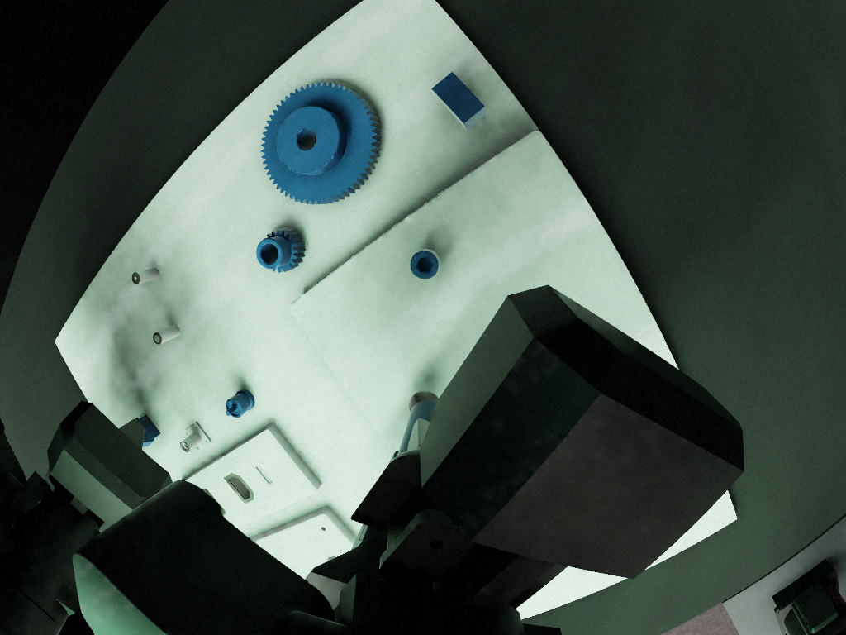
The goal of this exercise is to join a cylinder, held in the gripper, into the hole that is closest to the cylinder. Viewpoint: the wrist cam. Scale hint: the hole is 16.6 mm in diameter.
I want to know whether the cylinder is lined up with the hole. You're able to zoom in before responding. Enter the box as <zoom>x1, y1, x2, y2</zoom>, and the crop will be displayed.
<zoom>380, 360, 480, 460</zoom>
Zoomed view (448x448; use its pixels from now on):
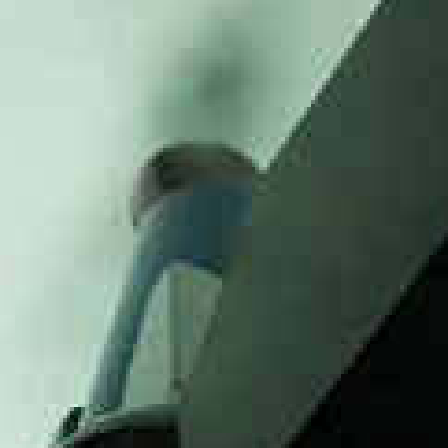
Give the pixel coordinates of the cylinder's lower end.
(210, 247)
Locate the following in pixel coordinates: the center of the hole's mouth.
(202, 209)
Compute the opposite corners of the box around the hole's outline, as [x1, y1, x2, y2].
[130, 141, 276, 275]
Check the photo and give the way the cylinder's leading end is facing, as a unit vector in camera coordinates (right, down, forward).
[0.12, -0.29, 0.95]
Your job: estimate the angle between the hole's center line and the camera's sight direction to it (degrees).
27.4
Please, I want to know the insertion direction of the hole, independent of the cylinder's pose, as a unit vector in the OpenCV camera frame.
[0.17, -0.24, 0.95]
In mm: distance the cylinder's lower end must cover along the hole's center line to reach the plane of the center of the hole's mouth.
13.0 mm
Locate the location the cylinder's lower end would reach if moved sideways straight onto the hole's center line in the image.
(182, 261)
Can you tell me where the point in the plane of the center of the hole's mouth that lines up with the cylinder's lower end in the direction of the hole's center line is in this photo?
(229, 195)
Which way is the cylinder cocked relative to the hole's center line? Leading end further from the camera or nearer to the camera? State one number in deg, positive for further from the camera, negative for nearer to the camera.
-1.6
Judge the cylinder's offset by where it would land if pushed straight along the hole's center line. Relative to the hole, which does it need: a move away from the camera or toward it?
away
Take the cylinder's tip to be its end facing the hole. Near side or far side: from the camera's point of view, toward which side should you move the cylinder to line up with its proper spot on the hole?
Far side
